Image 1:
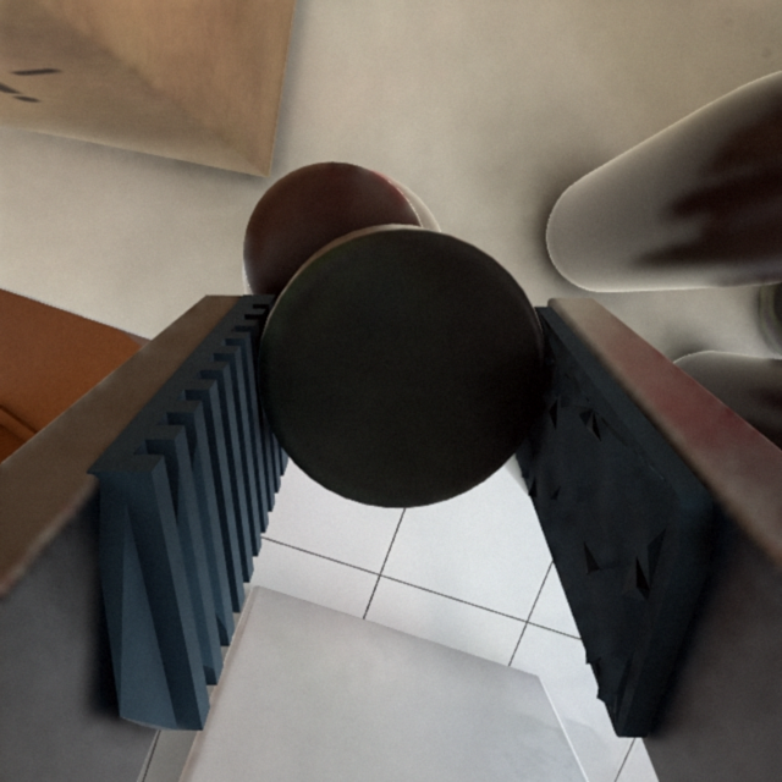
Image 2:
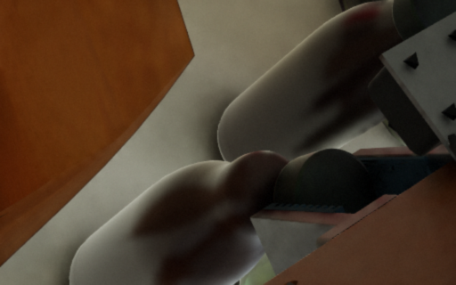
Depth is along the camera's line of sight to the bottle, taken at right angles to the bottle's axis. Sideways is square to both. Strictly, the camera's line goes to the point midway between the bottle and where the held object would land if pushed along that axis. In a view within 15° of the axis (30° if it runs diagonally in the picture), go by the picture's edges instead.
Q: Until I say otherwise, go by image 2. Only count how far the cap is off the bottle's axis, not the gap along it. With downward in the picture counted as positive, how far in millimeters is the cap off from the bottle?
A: +12.0 mm
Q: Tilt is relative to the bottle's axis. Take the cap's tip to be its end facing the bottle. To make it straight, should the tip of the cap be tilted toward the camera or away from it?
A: The tip should be tilted 3° away from the camera.
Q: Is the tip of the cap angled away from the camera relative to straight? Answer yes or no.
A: no
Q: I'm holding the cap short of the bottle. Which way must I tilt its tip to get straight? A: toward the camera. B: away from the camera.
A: B
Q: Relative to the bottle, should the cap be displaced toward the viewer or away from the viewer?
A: Toward the viewer
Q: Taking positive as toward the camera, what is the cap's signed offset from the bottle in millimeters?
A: -8.3 mm
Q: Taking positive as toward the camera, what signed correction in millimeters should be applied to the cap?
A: +8.3 mm
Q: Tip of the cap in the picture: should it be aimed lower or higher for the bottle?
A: lower
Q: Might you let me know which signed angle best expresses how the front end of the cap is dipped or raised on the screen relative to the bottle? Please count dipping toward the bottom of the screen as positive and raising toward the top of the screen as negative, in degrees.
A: -9°
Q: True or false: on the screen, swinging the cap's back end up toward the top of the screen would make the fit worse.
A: False
